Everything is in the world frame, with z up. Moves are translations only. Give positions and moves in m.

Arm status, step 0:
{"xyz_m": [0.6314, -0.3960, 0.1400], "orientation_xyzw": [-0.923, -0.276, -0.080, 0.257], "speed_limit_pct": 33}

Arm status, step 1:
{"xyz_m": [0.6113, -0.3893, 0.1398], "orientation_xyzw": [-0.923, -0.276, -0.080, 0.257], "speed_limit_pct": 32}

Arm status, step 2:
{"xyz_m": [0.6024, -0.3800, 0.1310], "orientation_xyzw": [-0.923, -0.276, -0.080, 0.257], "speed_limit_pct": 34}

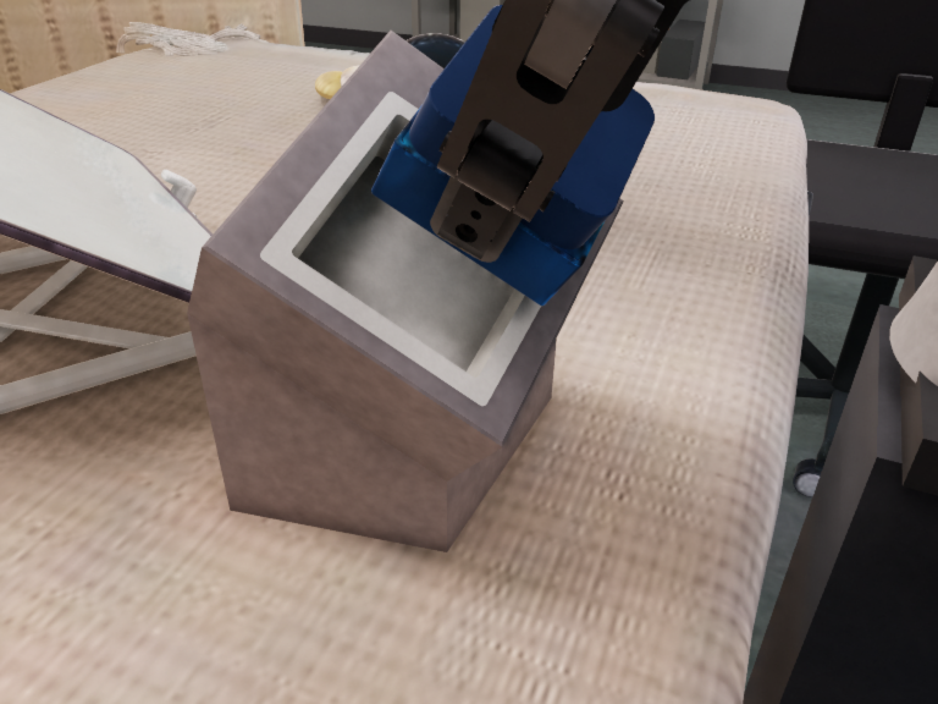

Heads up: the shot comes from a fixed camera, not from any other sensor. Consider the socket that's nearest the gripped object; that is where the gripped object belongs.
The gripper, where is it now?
[0.6024, -0.3800, 0.1310]
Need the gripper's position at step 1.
[0.6113, -0.3893, 0.1398]
